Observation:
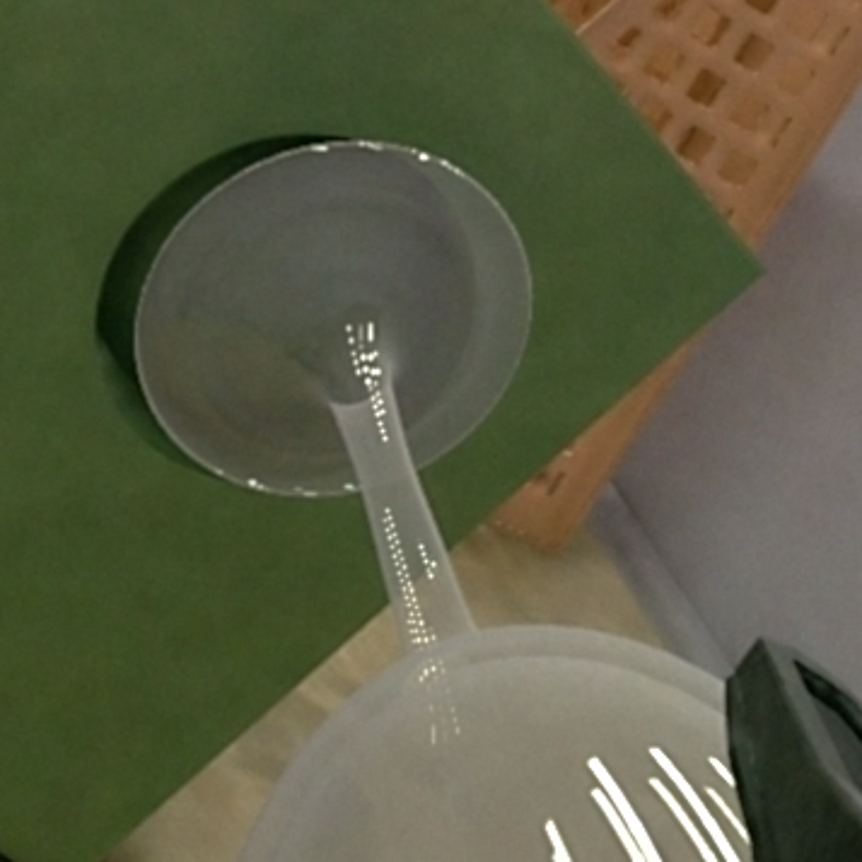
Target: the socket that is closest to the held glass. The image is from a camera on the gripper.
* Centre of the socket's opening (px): [291, 314]
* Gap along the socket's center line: 13.6 mm
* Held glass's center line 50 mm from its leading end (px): [401, 520]
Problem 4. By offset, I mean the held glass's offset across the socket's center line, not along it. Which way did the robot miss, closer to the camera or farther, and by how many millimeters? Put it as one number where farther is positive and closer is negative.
-3.5 mm
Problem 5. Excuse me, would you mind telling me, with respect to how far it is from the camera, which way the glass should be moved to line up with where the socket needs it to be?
Farther from the camera
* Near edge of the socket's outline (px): [224, 150]
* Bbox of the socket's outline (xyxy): [94, 133, 474, 483]
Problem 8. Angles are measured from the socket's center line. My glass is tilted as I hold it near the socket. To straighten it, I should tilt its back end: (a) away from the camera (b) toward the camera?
b
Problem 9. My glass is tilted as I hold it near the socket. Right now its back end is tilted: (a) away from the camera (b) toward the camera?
a
